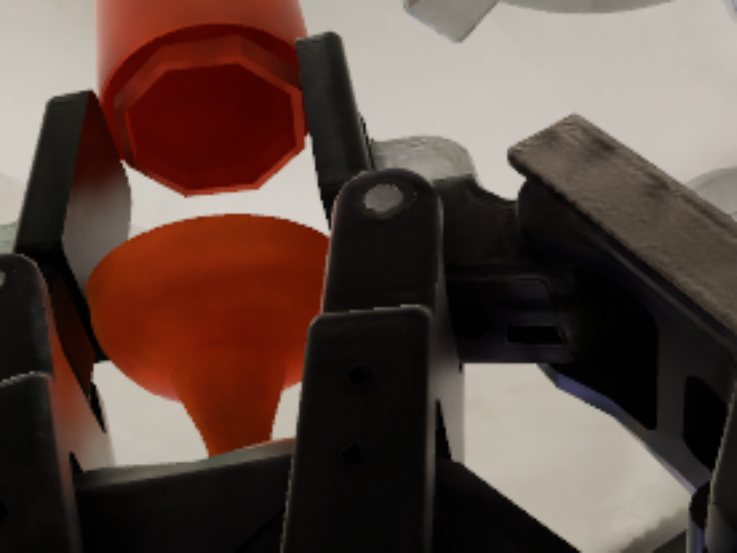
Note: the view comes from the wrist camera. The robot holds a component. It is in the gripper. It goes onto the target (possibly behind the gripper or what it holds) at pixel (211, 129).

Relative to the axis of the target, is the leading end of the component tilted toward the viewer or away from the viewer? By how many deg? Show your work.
If it were straight, the component would be seen about 51° from end-on
It's seen about 56° from end-on
Its rear end leans 56 - 51 = 5° away from the viewer, so its leading end points toward the viewer
So: toward, 5°
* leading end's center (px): [219, 291]
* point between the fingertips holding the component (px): [207, 114]
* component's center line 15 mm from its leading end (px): [226, 390]
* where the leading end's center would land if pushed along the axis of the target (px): [213, 133]
